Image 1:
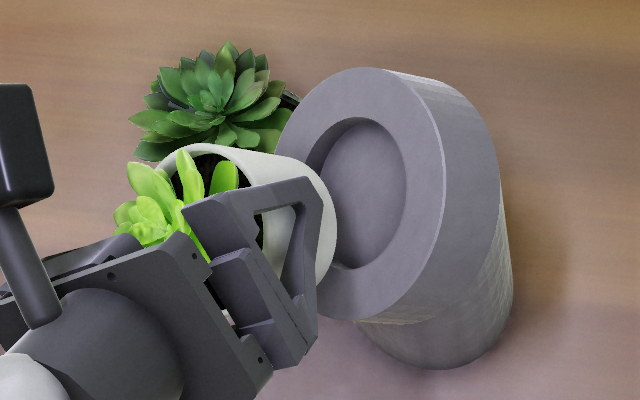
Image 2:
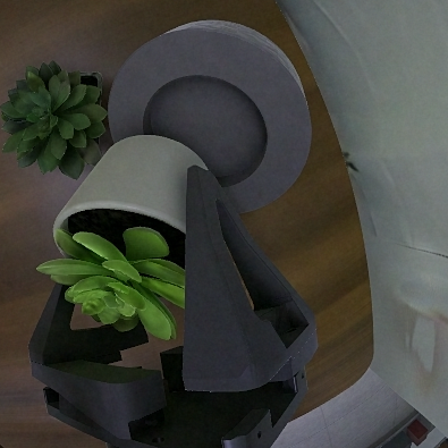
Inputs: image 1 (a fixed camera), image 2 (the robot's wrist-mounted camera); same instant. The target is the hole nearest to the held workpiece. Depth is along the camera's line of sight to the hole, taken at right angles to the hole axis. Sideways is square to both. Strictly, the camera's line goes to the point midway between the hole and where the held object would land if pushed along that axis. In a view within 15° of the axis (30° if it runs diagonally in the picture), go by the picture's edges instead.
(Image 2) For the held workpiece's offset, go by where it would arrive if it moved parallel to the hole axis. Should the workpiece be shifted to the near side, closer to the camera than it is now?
Yes

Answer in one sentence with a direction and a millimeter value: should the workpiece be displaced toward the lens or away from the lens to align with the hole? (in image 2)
It should be displaced 32.6 mm toward the lens.

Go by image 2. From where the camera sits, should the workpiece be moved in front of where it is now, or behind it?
in front

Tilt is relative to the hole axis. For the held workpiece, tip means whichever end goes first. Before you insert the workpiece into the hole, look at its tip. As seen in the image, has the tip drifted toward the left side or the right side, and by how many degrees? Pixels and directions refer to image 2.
The left side, 10 degrees

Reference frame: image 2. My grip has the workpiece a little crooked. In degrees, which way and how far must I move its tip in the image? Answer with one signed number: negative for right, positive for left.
-10°

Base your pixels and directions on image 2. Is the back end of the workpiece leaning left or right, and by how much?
Right, 10°

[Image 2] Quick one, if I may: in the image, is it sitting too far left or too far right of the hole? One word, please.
left

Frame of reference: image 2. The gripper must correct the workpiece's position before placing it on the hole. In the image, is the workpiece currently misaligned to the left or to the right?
To the left

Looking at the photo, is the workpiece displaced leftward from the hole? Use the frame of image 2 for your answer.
Yes
